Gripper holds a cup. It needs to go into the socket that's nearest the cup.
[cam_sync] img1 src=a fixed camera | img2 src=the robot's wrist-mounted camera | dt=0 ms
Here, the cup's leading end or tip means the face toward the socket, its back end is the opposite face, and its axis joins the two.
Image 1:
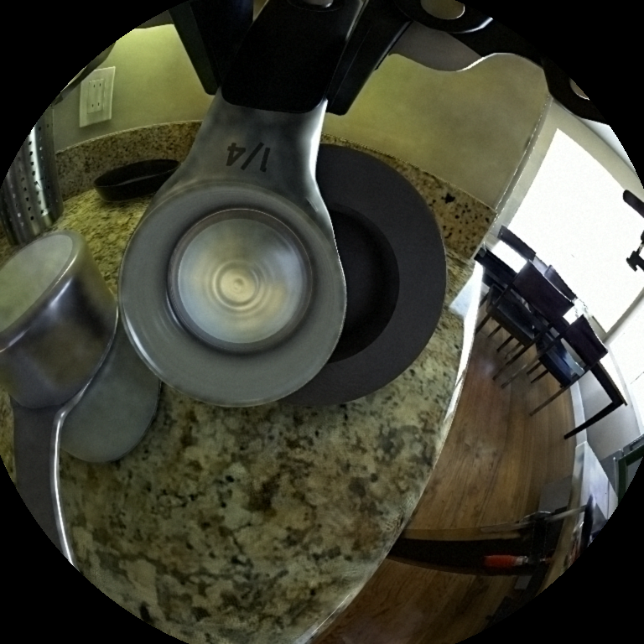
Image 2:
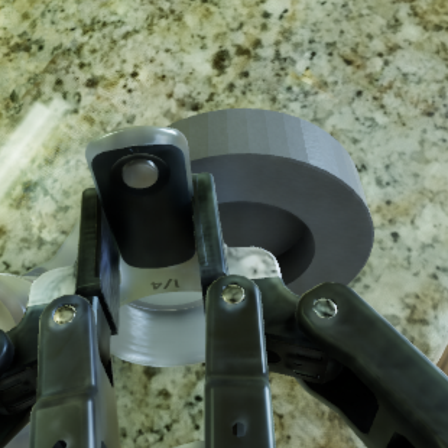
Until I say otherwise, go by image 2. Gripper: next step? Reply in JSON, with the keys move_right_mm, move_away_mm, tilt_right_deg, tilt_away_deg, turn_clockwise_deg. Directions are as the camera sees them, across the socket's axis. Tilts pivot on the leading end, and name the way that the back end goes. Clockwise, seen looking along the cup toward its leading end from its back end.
{"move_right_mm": 26.8, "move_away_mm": -4.4, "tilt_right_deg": -6, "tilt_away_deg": -2, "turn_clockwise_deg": 0}
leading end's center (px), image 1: (238, 284)
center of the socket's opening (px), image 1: (318, 288)
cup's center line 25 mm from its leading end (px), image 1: (221, 310)
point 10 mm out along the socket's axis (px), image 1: (319, 294)
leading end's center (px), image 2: (172, 276)
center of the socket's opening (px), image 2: (237, 254)
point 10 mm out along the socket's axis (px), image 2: (238, 273)
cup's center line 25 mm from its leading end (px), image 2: (176, 331)
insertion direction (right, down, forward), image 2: [0.04, -0.72, 0.69]
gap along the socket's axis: 8.1 mm
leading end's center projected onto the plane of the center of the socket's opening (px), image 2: (173, 260)
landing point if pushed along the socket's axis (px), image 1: (243, 280)

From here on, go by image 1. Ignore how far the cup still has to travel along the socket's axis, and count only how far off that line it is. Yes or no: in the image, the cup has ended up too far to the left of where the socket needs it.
Yes
